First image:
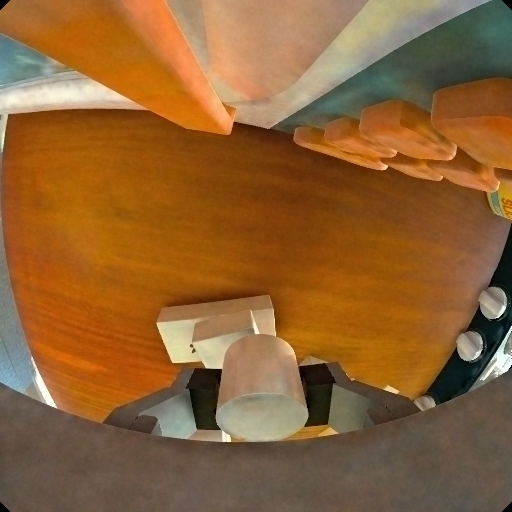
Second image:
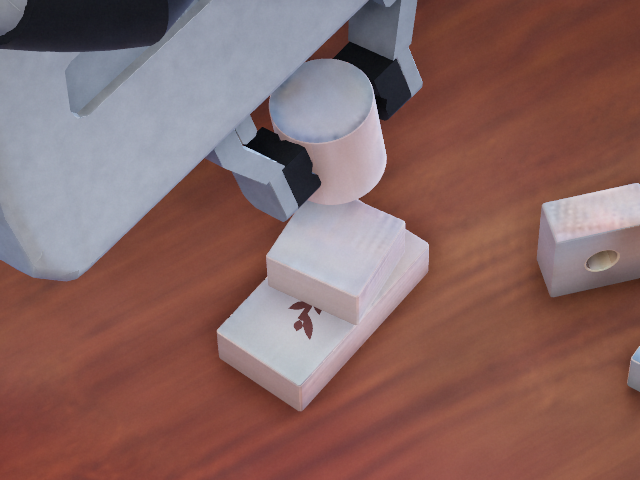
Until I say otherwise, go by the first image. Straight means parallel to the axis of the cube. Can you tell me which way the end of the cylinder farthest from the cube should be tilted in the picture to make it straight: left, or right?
Right
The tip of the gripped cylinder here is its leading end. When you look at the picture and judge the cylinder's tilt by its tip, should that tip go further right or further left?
The tip should go further left.
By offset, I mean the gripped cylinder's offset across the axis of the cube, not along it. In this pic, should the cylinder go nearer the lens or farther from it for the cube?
Farther
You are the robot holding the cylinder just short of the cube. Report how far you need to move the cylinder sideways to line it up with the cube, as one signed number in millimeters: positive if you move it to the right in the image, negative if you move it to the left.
-12 mm
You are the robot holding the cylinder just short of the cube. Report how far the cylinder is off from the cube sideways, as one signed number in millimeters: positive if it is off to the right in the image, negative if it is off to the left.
+12 mm
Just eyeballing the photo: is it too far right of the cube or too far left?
It's too far right.
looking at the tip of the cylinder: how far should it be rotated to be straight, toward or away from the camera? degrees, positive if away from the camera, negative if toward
-5°
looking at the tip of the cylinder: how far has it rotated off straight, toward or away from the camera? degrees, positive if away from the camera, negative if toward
+5°
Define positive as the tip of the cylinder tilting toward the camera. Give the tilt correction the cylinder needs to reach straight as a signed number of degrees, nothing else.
5
